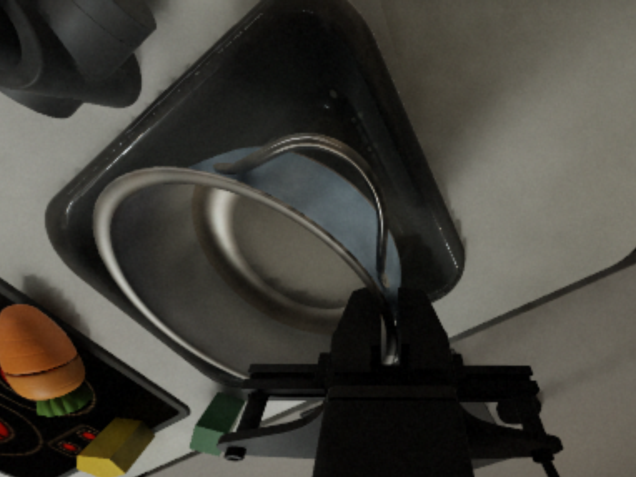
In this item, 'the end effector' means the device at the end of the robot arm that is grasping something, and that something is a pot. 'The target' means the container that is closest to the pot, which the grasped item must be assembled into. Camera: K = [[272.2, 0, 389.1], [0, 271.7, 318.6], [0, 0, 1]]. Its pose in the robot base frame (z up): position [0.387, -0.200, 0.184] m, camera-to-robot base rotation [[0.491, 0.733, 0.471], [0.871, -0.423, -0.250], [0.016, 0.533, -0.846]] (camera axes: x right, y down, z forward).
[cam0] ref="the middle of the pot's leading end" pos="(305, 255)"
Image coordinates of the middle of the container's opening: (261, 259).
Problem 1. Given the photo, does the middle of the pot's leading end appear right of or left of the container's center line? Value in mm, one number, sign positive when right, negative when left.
+39
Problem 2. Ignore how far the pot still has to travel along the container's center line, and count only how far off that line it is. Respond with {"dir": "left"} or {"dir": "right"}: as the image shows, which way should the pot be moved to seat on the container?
{"dir": "left"}
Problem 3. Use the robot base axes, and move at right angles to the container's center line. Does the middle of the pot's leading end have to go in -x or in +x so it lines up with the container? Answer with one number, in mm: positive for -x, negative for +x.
+8
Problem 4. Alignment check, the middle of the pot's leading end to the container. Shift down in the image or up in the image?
Down
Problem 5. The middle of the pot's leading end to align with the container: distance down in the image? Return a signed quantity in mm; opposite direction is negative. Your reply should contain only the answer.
+13
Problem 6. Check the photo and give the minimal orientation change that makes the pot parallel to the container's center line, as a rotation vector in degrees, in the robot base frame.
[-17, -6, 0]
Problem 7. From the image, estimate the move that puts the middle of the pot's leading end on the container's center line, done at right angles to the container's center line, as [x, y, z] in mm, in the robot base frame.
[-8.2, -40.1, 0.0]
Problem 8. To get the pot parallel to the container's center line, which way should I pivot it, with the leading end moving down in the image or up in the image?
Down
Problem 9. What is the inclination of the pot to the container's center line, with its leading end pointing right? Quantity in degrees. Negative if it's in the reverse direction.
+12
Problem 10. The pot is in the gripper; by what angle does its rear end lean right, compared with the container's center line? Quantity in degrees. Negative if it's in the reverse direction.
-12
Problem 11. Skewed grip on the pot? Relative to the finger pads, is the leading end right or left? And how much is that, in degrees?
Right, 11 deg
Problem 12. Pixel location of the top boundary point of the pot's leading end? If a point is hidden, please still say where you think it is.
(276, 159)
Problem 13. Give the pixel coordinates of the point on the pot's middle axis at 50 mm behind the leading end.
(259, 319)
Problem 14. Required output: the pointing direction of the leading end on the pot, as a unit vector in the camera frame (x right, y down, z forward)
[0.19, -0.71, 0.68]
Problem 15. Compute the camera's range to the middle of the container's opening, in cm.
20.6 cm
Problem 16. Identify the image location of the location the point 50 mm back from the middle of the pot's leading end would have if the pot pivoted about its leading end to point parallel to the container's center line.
(275, 297)
